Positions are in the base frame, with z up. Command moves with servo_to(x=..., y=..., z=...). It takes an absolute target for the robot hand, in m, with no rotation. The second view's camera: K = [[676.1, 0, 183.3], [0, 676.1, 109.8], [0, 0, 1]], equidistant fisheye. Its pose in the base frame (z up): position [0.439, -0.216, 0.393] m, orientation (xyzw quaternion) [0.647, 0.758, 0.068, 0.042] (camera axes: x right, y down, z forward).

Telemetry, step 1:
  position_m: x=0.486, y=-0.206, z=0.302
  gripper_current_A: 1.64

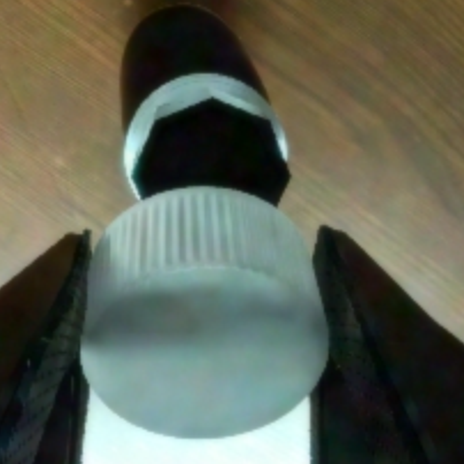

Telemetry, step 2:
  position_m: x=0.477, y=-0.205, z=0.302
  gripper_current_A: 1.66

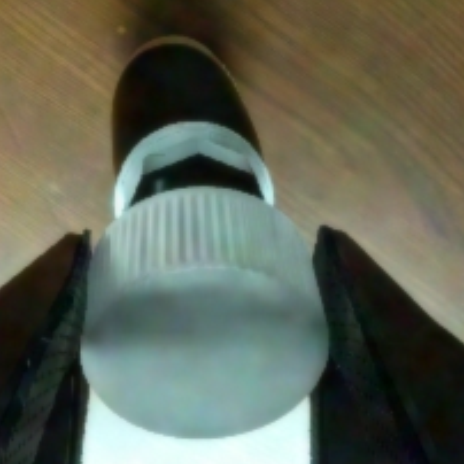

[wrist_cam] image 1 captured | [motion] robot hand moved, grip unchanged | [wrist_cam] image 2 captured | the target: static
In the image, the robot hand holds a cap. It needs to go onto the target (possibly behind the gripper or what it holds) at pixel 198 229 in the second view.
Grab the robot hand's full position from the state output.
x=0.477, y=-0.205, z=0.302

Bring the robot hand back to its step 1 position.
servo_to(x=0.486, y=-0.206, z=0.302)

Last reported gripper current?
1.66 A

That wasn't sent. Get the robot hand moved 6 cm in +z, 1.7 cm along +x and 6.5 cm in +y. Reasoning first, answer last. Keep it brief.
Now at x=0.477, y=-0.205, z=0.302
Move by x=0.017, y=0.065, z=0.060
x: 0.477 + 0.017 = 0.494
y: -0.205 + 0.065 = -0.140
z: 0.302 + 0.060 = 0.362
Answer: servo_to(x=0.494, y=-0.140, z=0.362)
